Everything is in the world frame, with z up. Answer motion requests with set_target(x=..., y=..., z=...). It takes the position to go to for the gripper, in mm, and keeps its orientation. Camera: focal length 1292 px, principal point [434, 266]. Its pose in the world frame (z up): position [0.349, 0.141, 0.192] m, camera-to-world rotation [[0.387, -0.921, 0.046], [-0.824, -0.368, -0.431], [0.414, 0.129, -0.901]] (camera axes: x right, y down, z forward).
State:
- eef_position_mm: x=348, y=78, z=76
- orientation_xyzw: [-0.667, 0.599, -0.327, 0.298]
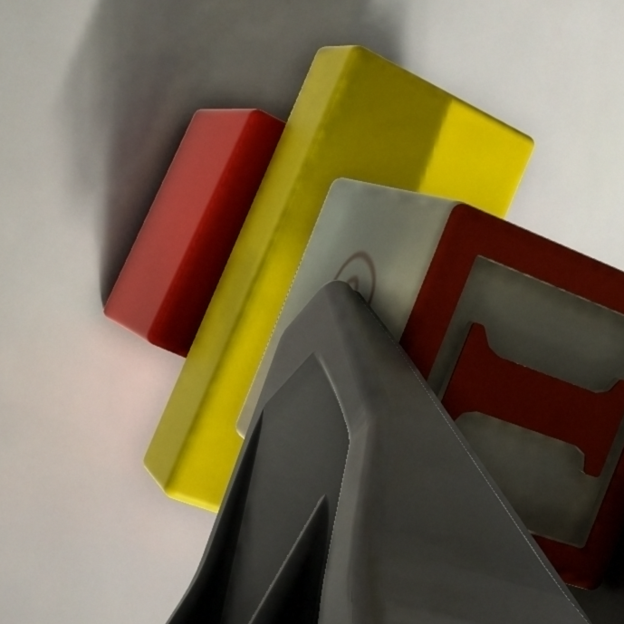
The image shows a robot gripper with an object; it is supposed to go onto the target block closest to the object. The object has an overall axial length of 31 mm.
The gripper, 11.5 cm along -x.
set_target(x=233, y=78, z=76)
